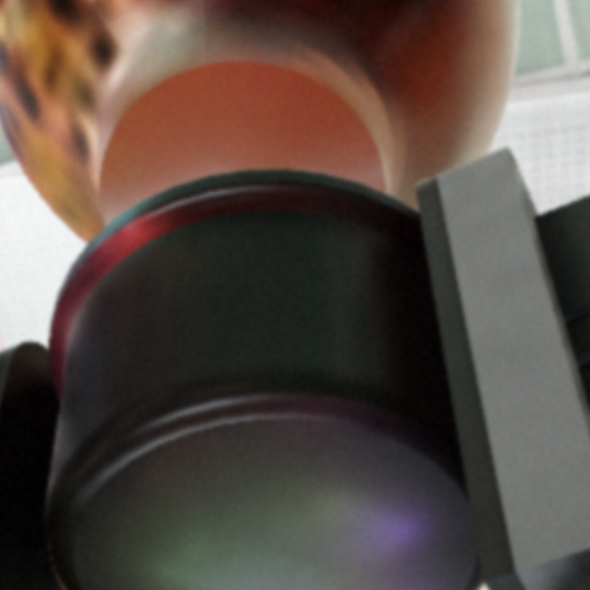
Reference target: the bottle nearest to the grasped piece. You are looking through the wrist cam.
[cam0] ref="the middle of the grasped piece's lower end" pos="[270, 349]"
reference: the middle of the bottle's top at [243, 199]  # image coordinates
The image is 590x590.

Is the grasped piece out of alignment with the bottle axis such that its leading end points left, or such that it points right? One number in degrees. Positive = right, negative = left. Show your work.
Leading end at [270, 349]
20 mm back along its center line: [277, 550]
If it were straight, that would be at [268, 523]
The difference has a component of 10.0 px right
At about 15.36 px/mm, that's 10.0 / 15.36 = 0.7 mm
Its tail end leans asin(0.7 / 20) = 2° that way, so its leading end points left
=> -2

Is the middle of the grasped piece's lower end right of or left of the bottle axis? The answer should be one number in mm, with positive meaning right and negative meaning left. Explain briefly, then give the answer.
Leading end at [270, 349], bottle at [243, 199]
Gap along the axis ≈ 22.0 mm
Pushed straight on, it lands at [271, 216]
Its miss has a component of 28.6 px right
Scale that way ≈ 10.87 px/mm
Offset = 28.6 / 10.87 = 2.6 mm
=> 2.6

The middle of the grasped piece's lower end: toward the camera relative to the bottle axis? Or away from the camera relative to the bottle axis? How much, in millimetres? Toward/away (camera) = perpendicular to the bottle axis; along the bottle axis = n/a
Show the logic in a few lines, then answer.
Leading end at [270, 349], bottle at [243, 199]
Gap along the axis ≈ 22.0 mm
Pushed straight on, it lands at [271, 216]
Its miss has a component of 15.8 px away from the camera
Scale that way ≈ 9.73 px/mm
Offset = 15.8 / 9.73 = 1.6 mm
=> away, 1.6 mm

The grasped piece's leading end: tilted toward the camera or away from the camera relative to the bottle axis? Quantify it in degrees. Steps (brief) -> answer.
If it were straight, the grasped piece would be seen about 34° from end-on
It's seen about 41° from end-on
Its tail end leans 41 - 34 = 7° away from the camera, so its leading end points toward the camera
=> toward, 7°
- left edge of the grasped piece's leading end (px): [51, 347]
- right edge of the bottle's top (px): [387, 205]
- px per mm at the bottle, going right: 10.9
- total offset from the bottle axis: 3.1 mm
